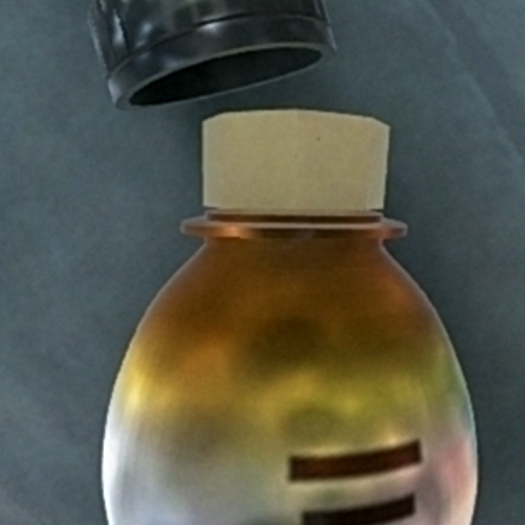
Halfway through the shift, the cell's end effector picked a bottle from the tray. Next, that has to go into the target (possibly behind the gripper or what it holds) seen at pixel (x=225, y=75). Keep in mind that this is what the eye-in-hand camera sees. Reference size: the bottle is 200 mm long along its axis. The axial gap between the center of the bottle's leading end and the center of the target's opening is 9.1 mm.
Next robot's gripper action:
Swing the bottle's rear end 14° right, pivoting on its leading end. Move the bottle 8 mm left. Then push it straight in.
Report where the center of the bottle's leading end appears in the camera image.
[296, 118]
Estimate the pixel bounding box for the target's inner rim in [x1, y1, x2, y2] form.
[128, 46, 322, 105]
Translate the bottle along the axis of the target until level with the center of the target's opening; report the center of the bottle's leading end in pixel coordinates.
[282, 62]
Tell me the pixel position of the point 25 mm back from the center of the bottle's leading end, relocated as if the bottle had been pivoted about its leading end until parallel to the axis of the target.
[332, 276]
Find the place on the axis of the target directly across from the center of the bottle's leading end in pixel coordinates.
[240, 131]
